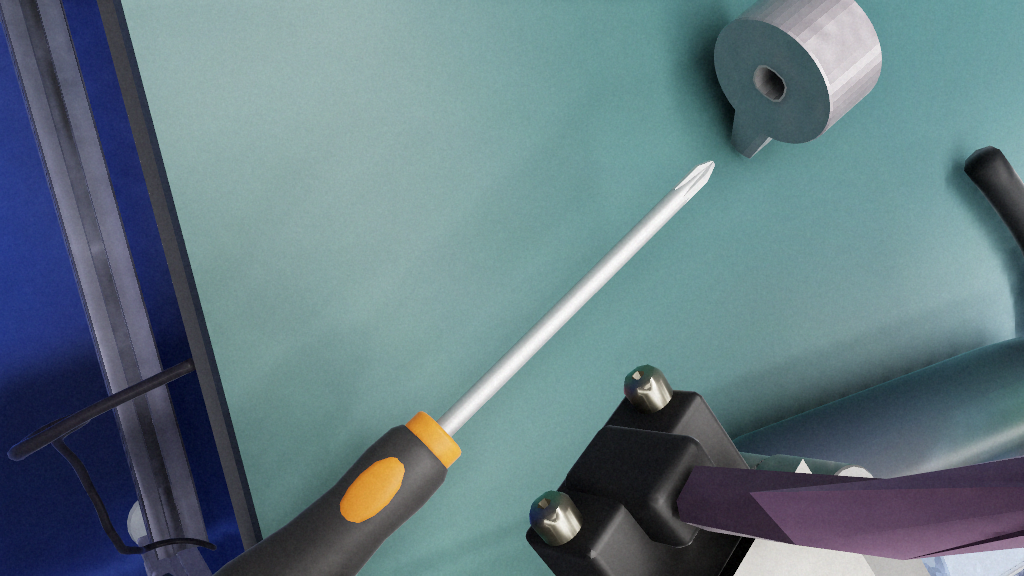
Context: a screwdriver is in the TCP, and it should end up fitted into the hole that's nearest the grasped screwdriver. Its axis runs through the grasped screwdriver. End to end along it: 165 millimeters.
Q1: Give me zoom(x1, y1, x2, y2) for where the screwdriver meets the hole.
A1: zoom(600, 0, 930, 330)
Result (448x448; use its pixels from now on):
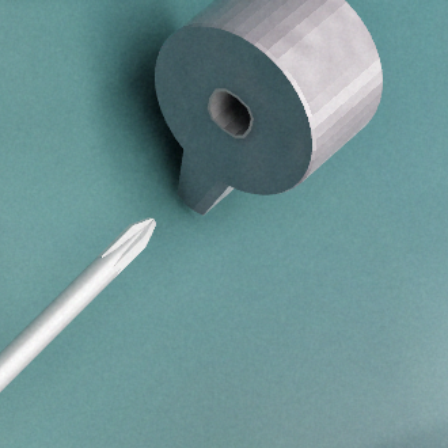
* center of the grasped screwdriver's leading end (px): (152, 220)
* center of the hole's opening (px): (230, 113)
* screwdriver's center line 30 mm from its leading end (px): (22, 350)
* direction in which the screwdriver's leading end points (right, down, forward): [0.70, -0.68, 0.23]
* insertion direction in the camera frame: [0.73, -0.60, 0.33]
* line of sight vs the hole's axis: 52 degrees
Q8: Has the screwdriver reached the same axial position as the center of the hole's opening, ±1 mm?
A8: no
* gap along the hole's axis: 30 mm
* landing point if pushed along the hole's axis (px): (275, 115)
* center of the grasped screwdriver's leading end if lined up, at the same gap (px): (109, 214)
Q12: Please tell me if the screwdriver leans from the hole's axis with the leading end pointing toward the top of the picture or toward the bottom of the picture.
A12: up
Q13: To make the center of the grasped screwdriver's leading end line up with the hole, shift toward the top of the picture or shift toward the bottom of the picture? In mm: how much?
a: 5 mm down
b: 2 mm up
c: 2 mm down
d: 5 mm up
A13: d
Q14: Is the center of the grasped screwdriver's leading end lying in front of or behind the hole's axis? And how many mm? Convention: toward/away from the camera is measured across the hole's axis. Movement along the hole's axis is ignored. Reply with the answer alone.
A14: in front, 8 mm
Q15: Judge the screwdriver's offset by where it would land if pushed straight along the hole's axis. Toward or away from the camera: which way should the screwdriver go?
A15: Away from the camera
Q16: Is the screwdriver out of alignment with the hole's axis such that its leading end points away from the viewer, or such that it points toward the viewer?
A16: toward
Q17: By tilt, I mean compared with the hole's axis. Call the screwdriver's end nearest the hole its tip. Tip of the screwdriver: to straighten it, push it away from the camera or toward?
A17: Away
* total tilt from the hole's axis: 7 degrees
